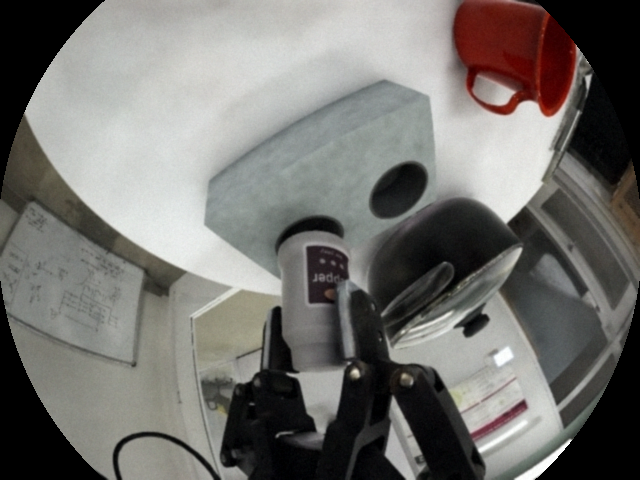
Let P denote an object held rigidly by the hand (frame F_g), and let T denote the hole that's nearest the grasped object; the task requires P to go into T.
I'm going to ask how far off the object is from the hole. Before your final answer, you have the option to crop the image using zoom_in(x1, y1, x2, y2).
zoom_in(170, 90, 470, 390)
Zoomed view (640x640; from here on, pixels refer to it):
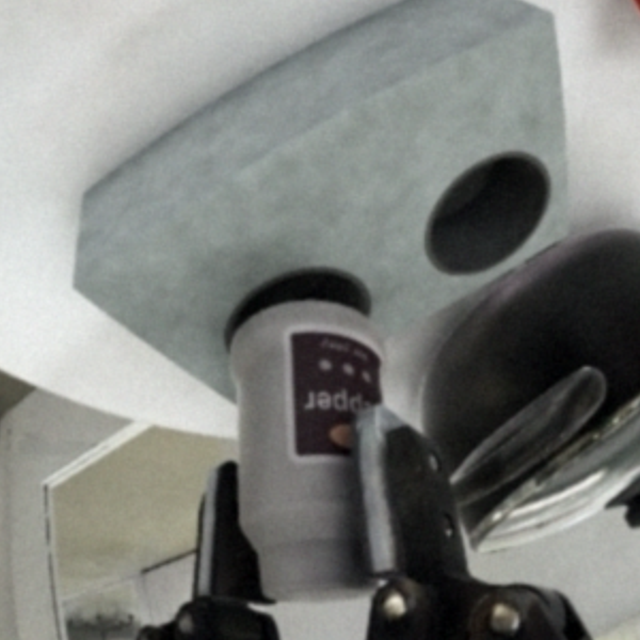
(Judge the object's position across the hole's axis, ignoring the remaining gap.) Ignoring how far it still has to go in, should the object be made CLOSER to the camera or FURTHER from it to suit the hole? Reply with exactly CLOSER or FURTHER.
FURTHER
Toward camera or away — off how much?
7.5 mm toward the camera.
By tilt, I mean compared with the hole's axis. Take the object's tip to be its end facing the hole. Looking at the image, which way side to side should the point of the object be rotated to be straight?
Left
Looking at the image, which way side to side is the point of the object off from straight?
Right
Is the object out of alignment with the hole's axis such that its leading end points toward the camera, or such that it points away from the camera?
away
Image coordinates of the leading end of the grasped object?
(307, 351)
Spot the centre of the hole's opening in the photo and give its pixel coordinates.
(300, 326)
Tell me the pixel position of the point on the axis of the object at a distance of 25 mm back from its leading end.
(310, 426)
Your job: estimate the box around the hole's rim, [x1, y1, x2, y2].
[230, 272, 365, 370]
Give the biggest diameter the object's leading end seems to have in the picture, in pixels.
153
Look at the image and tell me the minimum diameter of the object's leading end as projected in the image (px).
94
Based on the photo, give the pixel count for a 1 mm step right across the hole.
3.0
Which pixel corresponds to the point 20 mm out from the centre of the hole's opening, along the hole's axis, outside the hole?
(319, 374)
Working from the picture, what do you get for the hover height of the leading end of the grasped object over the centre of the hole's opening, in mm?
15.9
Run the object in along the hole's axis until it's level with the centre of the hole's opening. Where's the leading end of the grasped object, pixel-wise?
(292, 313)
